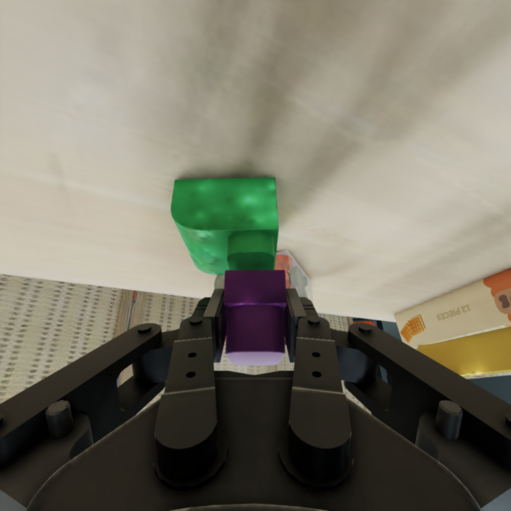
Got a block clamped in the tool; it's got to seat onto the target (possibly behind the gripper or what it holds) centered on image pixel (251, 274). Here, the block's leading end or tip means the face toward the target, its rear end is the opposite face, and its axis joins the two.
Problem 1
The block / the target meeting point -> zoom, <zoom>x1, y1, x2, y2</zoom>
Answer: <zoom>160, 200, 370, 410</zoom>
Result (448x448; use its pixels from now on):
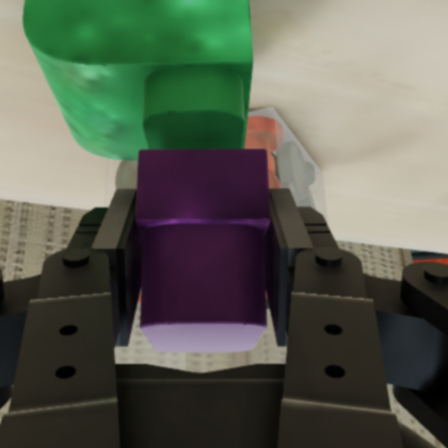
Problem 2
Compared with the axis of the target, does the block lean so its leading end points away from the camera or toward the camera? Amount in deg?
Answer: Toward, 1°
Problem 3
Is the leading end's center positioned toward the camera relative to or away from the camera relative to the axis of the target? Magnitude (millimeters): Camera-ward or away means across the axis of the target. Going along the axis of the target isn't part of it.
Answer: Toward, 3 mm
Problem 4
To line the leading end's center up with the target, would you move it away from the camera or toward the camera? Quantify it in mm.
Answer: Away, 3 mm
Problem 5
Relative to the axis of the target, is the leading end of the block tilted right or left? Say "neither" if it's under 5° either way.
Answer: neither
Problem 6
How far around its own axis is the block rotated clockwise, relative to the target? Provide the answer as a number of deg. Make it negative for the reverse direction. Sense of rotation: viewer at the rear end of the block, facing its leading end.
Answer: 1
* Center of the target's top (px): (195, 158)
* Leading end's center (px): (202, 193)
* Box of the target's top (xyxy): [142, 111, 244, 194]
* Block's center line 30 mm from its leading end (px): (203, 303)
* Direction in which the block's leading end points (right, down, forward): [-0.01, -0.89, 0.45]
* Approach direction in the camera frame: [-0.02, -0.88, 0.47]
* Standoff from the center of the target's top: 12 mm
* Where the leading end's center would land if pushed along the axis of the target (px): (202, 154)
